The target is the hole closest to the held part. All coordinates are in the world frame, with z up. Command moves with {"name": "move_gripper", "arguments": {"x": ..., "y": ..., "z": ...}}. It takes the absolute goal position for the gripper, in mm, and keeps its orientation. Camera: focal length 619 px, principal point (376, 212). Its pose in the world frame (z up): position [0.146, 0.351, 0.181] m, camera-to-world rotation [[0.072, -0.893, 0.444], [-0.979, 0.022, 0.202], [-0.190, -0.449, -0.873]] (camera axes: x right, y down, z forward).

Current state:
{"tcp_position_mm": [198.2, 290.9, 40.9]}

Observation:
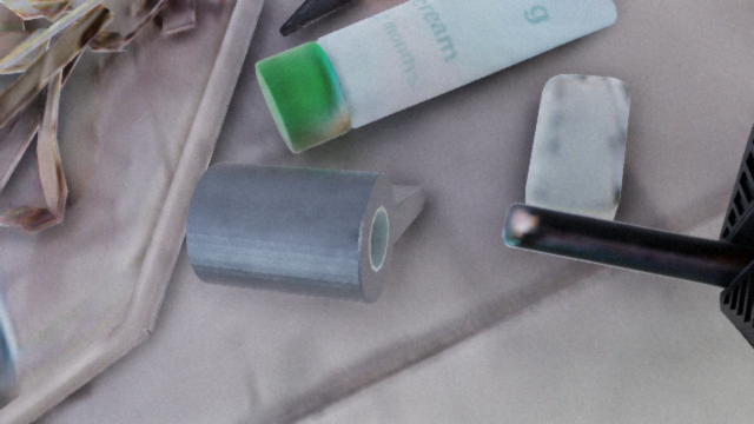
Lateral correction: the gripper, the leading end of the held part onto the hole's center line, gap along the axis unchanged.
{"name": "move_gripper", "arguments": {"x": 195.1, "y": 291.3, "z": 32.3}}
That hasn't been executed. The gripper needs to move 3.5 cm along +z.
{"name": "move_gripper", "arguments": {"x": 198.2, "y": 290.9, "z": 75.9}}
